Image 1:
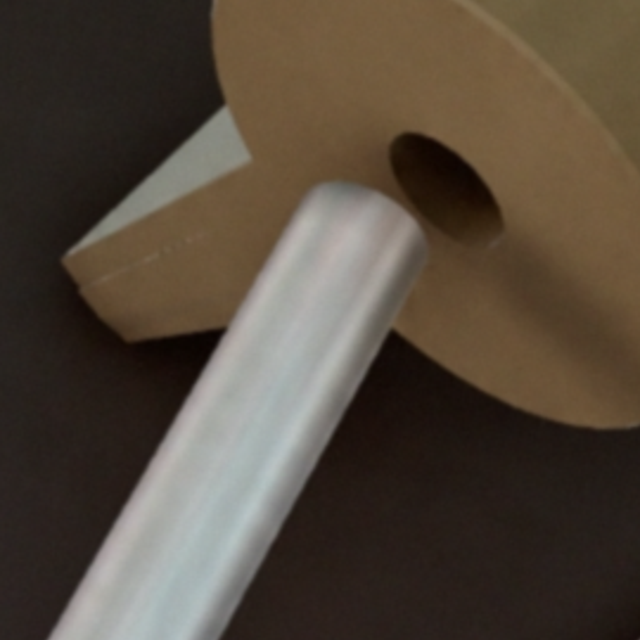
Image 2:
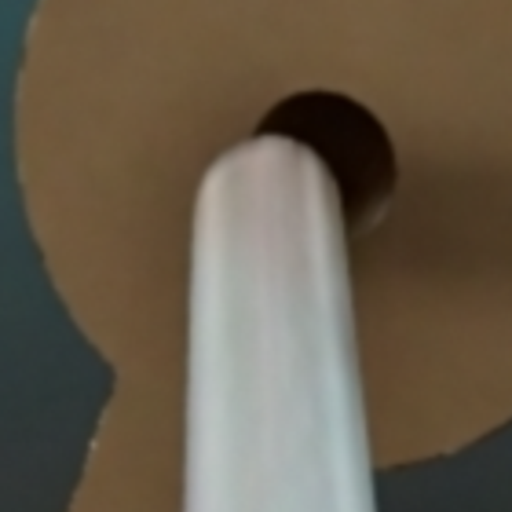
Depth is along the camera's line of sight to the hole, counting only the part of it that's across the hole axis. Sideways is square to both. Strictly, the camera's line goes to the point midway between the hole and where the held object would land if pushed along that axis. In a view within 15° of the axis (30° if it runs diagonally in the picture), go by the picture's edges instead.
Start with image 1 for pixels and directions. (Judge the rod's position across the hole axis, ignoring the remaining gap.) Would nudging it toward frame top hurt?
Yes
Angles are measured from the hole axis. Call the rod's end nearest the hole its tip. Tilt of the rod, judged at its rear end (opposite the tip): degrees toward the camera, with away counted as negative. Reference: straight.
8.6°
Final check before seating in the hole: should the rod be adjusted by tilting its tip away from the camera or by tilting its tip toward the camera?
It should be adjusted by tilting its tip 8.6° toward the camera.
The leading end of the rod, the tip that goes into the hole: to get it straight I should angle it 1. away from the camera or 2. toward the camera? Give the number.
2
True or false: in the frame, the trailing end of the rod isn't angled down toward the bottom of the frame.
False
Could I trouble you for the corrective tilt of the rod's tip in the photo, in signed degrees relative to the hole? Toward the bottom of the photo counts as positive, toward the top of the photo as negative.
+13.4°
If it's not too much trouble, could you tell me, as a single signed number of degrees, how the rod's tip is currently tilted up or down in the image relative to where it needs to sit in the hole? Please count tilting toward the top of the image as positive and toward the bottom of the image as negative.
+13.4°
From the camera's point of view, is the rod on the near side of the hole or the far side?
The far side.
